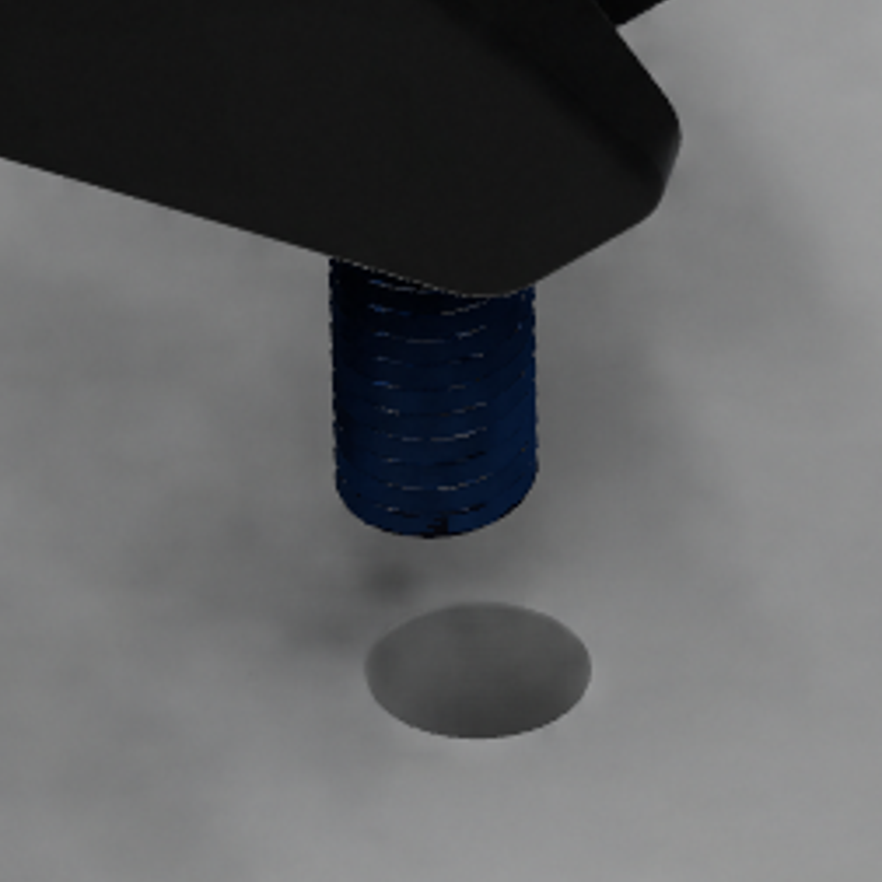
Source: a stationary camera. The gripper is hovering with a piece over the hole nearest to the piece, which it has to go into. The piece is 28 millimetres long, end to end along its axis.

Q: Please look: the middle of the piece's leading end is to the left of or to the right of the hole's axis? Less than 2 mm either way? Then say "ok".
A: ok

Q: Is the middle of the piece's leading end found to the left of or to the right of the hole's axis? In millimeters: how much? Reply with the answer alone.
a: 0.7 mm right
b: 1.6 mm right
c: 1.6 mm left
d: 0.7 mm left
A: c

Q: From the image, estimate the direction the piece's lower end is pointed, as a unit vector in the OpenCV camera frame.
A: [0.03, 0.75, 0.66]

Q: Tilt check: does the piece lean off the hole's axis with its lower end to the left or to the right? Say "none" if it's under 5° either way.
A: none

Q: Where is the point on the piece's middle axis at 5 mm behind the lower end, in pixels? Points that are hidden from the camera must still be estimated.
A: (434, 381)

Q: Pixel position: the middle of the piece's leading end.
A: (436, 477)

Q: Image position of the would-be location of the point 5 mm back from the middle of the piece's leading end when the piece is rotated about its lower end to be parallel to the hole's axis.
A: (435, 376)

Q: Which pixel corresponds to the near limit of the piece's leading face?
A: (436, 543)

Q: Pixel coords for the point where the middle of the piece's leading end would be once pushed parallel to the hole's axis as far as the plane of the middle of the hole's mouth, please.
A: (437, 616)

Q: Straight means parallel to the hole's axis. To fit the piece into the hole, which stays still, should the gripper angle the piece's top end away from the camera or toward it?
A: Angle the top end 4 degrees away from the camera.

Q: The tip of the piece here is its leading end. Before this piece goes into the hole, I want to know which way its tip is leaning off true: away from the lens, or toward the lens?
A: Away from the lens

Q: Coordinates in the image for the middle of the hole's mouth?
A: (478, 667)

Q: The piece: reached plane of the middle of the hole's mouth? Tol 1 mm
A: No

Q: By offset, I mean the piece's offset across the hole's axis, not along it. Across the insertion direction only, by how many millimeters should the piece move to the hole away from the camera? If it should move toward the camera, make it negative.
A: -3.4 mm

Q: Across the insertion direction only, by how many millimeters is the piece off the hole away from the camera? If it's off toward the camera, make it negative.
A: +3.4 mm

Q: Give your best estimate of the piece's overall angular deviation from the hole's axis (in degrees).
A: 4°
